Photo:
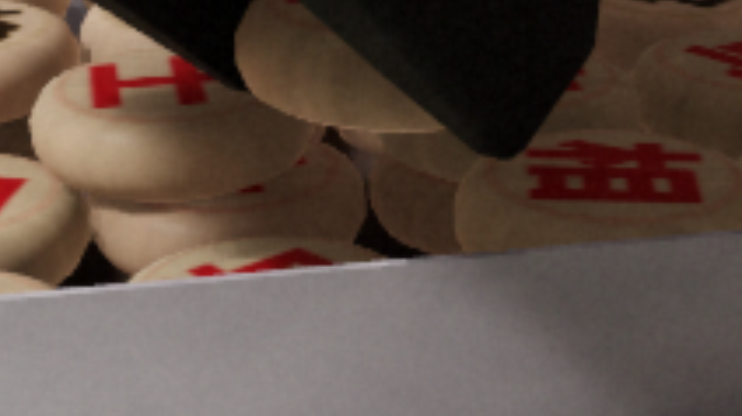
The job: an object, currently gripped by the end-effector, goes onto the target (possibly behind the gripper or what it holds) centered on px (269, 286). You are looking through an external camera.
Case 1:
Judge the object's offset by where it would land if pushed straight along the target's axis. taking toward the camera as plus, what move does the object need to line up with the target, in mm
+10 mm
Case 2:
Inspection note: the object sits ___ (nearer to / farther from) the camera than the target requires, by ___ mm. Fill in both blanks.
Farther from, 10 mm
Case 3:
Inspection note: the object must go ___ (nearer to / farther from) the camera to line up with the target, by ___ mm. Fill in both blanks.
Nearer to, 10 mm
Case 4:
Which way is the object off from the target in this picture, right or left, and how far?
Right, 11 mm
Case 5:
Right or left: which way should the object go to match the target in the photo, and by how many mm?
Left, 11 mm
